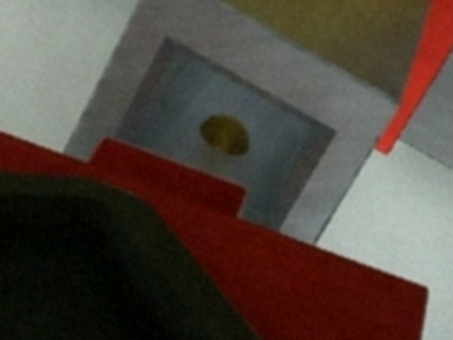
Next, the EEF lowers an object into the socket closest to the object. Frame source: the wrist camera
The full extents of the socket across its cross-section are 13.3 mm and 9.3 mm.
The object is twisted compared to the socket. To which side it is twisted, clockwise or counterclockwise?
Counterclockwise
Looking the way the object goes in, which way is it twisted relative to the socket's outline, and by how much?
Counterclockwise, 11°
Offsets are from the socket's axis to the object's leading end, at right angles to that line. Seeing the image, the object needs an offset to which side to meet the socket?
The right
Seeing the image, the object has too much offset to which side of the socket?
The left
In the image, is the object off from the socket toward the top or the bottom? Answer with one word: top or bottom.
bottom
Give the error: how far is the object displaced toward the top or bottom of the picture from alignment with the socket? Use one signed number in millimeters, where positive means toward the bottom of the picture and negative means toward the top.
+3 mm
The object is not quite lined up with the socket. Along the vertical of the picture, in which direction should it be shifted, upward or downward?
Upward
